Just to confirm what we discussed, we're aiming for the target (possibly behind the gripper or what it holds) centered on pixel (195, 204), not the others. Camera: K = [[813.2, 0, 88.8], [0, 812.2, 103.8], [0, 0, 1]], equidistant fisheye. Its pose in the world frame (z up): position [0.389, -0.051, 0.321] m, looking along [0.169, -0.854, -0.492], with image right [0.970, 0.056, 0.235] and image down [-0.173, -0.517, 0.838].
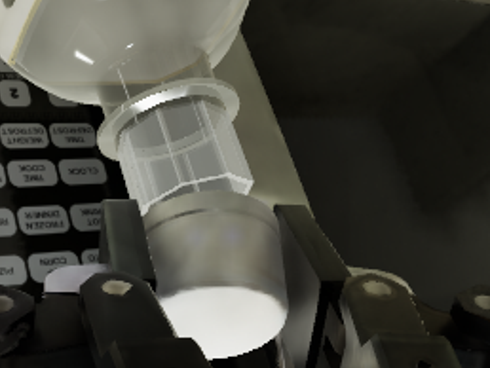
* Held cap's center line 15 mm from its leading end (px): [210, 297]
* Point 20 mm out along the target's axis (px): [223, 290]
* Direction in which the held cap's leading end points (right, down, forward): [0.01, -0.69, 0.73]
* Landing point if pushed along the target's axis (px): [194, 205]

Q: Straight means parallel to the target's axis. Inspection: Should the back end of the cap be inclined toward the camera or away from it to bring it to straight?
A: The back end should be inclined 19° away from the camera.

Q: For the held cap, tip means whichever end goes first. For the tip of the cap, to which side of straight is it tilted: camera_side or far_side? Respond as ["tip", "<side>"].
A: ["tip", "far_side"]

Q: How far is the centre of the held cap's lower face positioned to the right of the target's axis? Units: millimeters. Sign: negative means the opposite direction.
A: 0

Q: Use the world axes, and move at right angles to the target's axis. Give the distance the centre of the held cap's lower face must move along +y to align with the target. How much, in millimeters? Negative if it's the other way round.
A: 0

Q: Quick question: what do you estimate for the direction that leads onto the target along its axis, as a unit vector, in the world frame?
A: [0.00, 0.00, -1.00]

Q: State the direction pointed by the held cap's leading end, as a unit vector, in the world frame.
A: [0.25, -0.26, -0.93]
